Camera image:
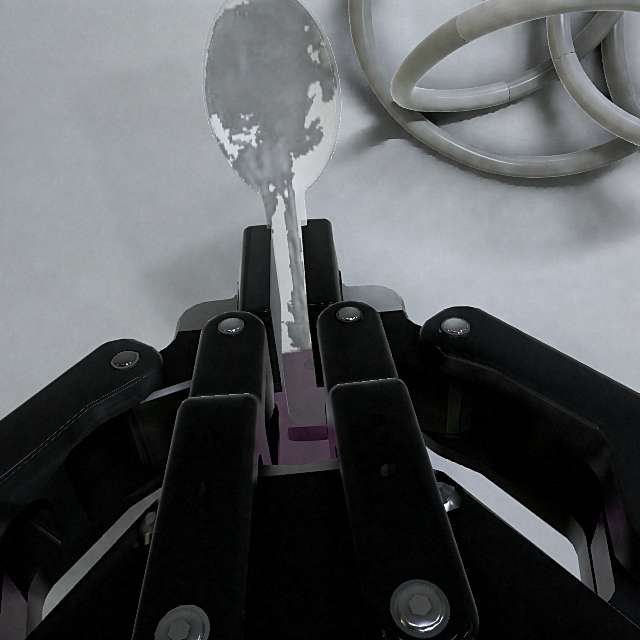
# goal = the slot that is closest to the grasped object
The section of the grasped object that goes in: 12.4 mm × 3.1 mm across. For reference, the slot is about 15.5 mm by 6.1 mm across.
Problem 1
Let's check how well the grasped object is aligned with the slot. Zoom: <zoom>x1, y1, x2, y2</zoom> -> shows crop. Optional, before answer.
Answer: <zoom>210, 300, 420, 510</zoom>
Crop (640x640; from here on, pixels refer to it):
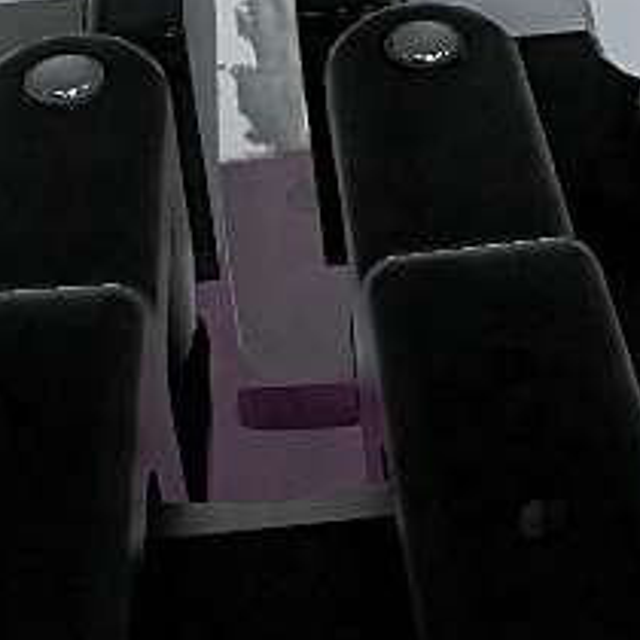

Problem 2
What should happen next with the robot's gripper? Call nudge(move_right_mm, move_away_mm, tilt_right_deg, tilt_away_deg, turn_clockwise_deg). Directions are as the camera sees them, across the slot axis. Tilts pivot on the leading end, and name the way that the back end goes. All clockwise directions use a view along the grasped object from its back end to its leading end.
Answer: nudge(0.1, 2.2, 0, 1, 0)
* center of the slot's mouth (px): (311, 406)
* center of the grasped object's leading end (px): (307, 375)
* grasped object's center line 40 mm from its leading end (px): (271, 60)
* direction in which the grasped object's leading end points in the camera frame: [0.07, 0.78, 0.62]
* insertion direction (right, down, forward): [0.07, 0.79, 0.61]
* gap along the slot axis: 6.8 mm
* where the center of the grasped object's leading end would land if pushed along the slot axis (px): (312, 422)
